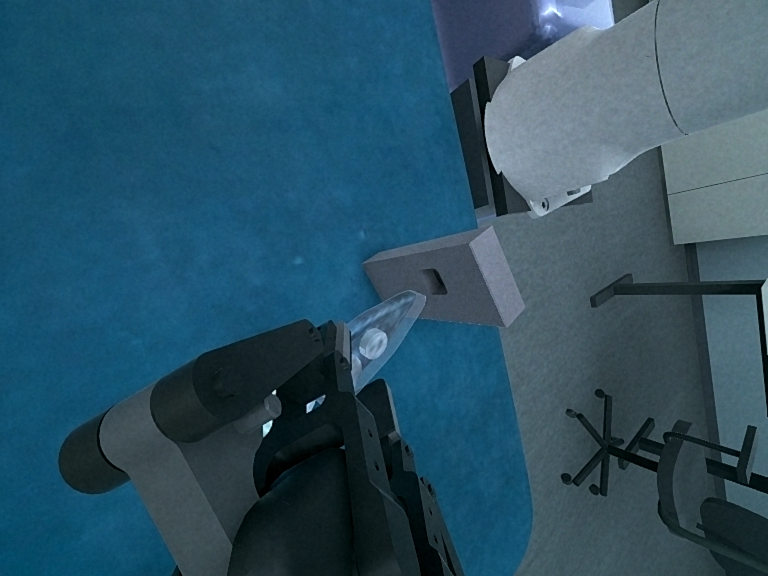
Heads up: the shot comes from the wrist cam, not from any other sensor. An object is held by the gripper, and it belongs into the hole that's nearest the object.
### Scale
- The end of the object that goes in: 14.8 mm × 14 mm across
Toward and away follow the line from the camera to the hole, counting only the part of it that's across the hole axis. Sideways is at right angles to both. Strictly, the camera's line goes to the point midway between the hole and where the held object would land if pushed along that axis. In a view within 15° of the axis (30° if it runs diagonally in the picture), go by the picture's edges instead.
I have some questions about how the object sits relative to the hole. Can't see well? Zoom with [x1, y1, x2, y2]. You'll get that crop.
[350, 240, 500, 390]
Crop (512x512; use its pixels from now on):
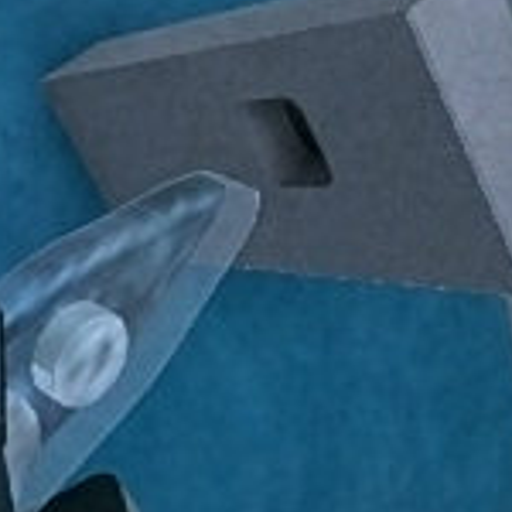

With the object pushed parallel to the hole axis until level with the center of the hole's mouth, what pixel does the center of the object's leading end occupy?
(284, 144)

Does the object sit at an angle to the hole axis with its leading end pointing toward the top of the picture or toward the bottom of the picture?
up

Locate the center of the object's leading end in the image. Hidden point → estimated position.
(236, 184)

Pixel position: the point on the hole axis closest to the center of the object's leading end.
(234, 183)

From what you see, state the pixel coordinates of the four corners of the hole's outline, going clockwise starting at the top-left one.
(229, 102), (294, 95), (339, 187), (272, 187)

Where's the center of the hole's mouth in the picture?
(282, 143)

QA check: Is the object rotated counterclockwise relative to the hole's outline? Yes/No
No

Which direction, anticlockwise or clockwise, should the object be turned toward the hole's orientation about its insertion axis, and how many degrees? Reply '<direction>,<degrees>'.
anticlockwise,24.7

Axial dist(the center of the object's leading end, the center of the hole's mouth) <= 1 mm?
no

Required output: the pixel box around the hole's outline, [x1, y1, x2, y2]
[229, 95, 339, 187]

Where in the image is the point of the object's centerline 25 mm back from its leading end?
(145, 270)
